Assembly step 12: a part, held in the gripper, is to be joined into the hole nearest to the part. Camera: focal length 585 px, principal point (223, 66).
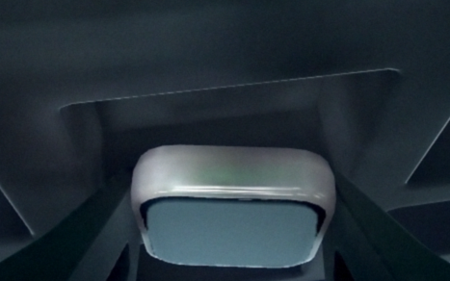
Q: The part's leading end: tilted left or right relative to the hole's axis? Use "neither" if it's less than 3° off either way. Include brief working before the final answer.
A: Leading end at (232, 183)
10 mm back along its center line: (231, 231)
If it were straight, that would be at (240, 230)
The difference has a component of 9.2 px left
At about 5.11 px/mm, that's 9.2 / 5.11 = 1.8 mm
Its rear end leans asin(1.8 / 10) = 10° that way, so its leading end points right
Answer: right
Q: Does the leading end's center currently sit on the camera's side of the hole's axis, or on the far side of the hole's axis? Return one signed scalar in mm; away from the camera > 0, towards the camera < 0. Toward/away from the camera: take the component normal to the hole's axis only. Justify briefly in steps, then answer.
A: Leading end at (232, 183), hole at (229, 162)
Gap along the axis ≈ 5.0 mm
Pushed straight in, it lands at (228, 161)
Its miss has a component of 0.8 px towards the camera
Scale that way ≈ 2.02 px/mm
Offset = 0.8 / 2.02 = 0.4 mm
Answer: -0.4
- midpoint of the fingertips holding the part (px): (232, 194)
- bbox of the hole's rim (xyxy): [53, 68, 407, 229]
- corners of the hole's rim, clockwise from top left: (53, 107), (407, 68), (342, 197), (103, 229)
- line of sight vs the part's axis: 67°
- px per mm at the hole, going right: 4.7
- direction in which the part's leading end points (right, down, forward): [0.03, -0.83, 0.56]
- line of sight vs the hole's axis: 65°
